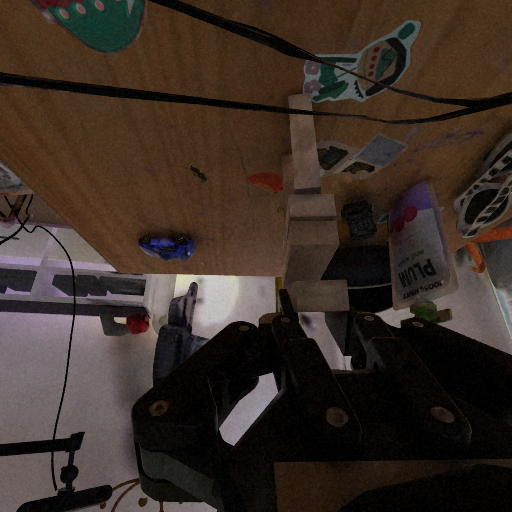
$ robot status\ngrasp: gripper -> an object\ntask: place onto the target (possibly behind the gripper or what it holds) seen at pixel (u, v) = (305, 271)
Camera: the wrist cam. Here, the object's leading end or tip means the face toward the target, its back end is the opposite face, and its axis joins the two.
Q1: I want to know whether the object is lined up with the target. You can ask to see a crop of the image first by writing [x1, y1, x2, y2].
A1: [220, 170, 380, 330]
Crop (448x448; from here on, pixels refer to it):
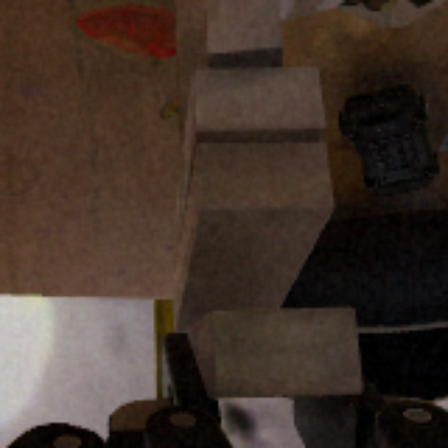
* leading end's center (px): (241, 327)

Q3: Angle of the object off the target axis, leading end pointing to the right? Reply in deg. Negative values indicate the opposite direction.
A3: 1
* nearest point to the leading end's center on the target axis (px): (243, 336)
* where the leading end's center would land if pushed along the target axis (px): (237, 275)

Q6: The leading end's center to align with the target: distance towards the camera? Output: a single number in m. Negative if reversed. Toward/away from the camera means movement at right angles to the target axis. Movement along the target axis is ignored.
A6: -0.0060

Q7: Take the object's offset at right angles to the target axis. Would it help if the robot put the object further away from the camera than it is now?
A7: Yes

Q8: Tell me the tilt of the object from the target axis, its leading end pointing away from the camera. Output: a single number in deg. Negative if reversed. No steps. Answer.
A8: -14
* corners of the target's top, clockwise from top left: (199, 209), (338, 208), (266, 336), (172, 337)
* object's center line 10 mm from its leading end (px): (244, 375)
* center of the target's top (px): (239, 285)
